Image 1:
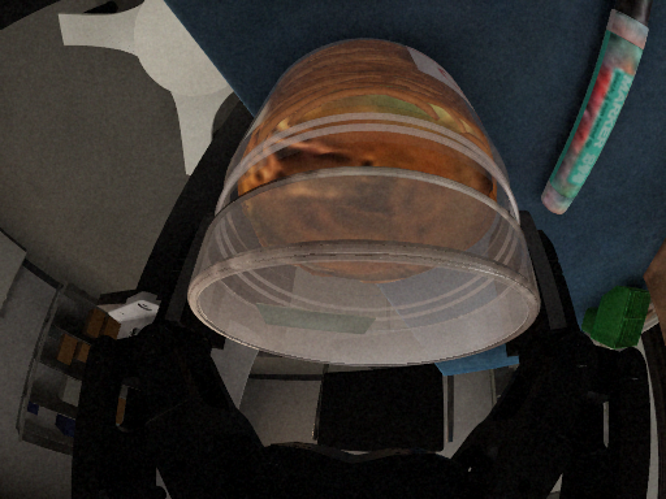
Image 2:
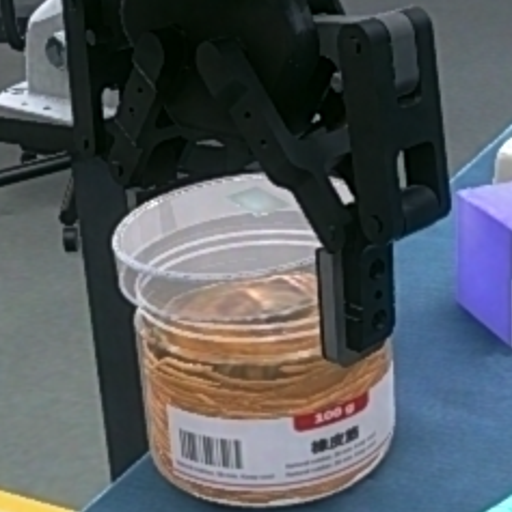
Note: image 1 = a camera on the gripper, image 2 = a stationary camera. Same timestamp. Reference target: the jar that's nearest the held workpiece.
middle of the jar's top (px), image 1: (366, 263)
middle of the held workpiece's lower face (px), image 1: (364, 286)
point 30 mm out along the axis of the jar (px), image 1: (364, 380)
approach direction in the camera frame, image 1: [0.07, -0.81, 0.58]
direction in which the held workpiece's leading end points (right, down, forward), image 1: [0.08, -0.85, 0.52]
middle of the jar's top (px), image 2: (261, 273)
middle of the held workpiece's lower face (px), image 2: (251, 261)
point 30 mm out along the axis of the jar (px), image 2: (255, 184)
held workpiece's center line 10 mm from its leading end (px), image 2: (247, 232)
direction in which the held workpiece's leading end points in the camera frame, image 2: [0.09, 0.90, 0.42]
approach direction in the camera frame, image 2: [0.03, 0.92, 0.38]
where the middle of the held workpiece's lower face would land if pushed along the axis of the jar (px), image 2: (252, 275)
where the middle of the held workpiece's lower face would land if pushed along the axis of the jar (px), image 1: (364, 270)

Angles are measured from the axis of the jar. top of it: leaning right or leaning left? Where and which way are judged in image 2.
left

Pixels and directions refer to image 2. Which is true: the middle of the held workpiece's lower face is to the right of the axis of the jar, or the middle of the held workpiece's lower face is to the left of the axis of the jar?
left

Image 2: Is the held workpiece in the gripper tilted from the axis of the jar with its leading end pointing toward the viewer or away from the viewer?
away

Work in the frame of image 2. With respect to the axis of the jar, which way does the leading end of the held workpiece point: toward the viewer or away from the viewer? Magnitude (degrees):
2° away

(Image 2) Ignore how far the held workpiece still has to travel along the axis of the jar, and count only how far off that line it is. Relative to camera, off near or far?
Near

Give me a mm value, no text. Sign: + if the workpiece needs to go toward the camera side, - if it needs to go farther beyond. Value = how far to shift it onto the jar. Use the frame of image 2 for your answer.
-1.6

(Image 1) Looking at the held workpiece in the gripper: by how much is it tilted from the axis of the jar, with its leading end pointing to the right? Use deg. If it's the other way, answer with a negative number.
1

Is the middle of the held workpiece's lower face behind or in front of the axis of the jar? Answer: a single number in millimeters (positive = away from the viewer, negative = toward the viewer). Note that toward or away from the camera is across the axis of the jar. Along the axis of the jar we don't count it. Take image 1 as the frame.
3.3

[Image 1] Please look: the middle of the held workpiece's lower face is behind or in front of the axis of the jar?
behind
